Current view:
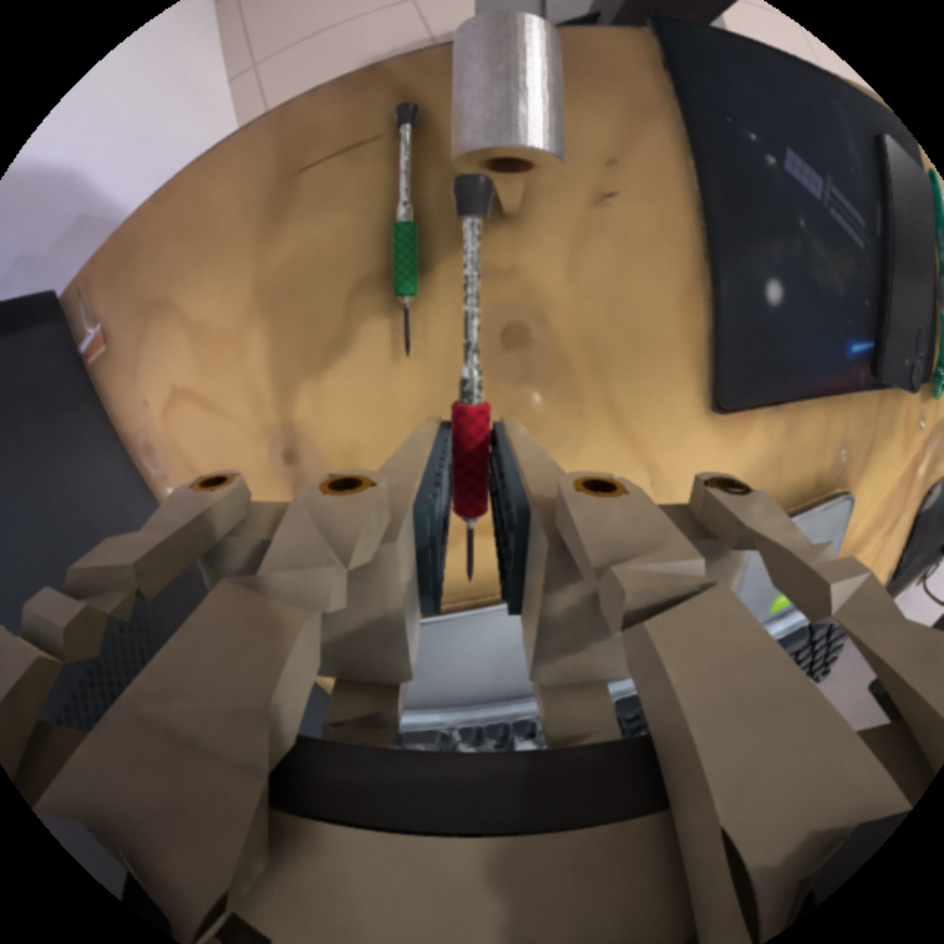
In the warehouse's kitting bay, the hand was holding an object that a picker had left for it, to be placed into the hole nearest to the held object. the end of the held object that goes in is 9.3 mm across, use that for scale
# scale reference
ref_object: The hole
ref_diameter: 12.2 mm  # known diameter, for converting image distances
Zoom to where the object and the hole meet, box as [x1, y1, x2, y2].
[320, 110, 580, 370]
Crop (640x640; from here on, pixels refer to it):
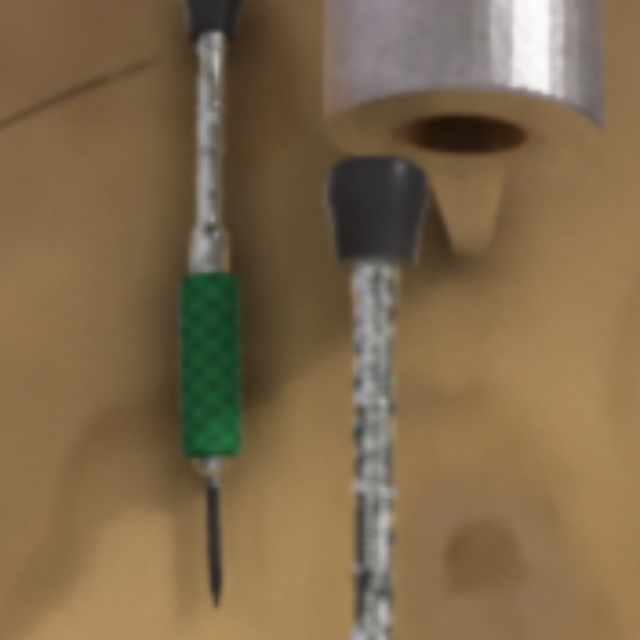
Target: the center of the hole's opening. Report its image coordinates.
(464, 135)
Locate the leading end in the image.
(376, 168)
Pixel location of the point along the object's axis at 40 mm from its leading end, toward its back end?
(373, 575)
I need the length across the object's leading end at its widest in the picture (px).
100 px
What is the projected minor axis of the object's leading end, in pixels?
31 px
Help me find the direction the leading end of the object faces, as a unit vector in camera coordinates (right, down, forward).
[0.01, -0.91, -0.41]
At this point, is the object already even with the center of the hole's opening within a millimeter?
no
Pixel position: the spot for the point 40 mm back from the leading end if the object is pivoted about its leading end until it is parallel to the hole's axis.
(373, 573)
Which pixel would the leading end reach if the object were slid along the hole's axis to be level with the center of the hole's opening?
(377, 116)
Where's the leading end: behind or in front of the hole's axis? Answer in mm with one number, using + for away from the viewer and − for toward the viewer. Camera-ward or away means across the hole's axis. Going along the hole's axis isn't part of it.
-5.6
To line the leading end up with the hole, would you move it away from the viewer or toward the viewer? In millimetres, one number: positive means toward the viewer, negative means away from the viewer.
-5.6
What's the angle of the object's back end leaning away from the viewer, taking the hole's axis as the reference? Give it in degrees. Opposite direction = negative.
-2
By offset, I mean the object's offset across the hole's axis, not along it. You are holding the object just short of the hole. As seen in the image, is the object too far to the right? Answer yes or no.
No
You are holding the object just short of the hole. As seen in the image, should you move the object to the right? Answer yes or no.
Yes
